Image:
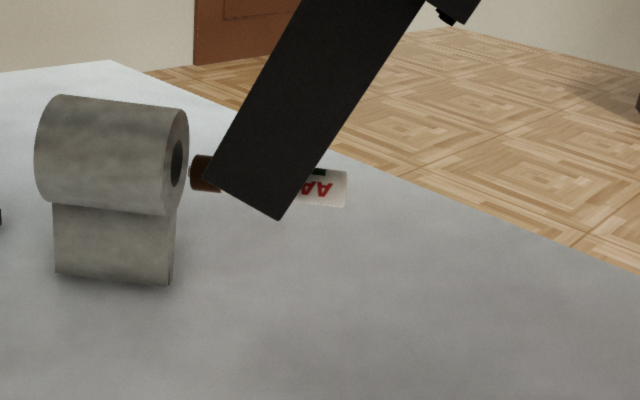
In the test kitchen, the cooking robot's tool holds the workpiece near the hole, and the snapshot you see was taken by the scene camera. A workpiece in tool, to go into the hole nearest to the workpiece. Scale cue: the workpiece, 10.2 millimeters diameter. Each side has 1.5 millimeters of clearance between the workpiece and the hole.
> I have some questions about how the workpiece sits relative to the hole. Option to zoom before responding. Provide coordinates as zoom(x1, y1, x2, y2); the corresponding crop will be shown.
zoom(120, 120, 240, 240)
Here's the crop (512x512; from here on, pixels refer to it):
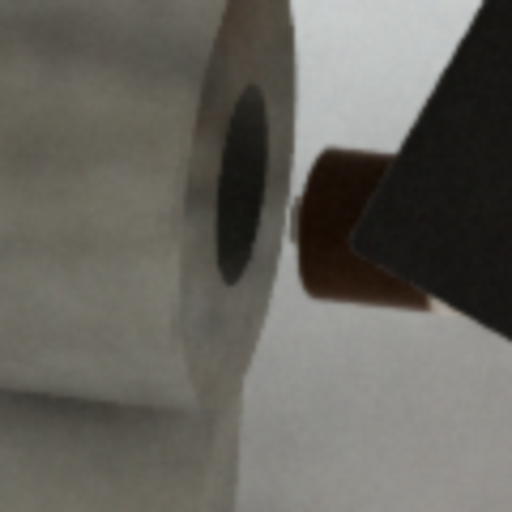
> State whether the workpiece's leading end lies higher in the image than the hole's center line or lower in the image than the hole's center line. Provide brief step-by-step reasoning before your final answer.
Leading end at [294, 220], hole at [242, 185]
Gap along the axis ≈ 3.1 mm
Pushed straight in, it lands at [248, 214]
Its miss has a component of 28.4 px toward the bottom of the picture
Scale that way ≈ 15.33 px/mm
Offset = 28.4 / 15.33 = 1.9 mm
=> lower
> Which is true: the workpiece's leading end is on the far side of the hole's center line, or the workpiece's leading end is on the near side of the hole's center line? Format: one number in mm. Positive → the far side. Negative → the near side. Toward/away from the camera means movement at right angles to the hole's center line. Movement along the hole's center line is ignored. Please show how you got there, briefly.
Leading end at [294, 220], hole at [242, 185]
Gap along the axis ≈ 3.1 mm
Pushed straight in, it lands at [248, 214]
Its miss has a component of 9.2 px to the far side
Scale that way ≈ 3.46 px/mm
Offset = 9.2 / 3.46 = 2.7 mm
=> 2.7
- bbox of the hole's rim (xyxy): [215, 83, 267, 285]
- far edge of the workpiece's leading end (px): [310, 221]
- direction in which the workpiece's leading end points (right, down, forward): [-0.99, -0.11, 0.03]
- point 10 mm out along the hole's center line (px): [395, 204]
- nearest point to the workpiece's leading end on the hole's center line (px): [289, 190]
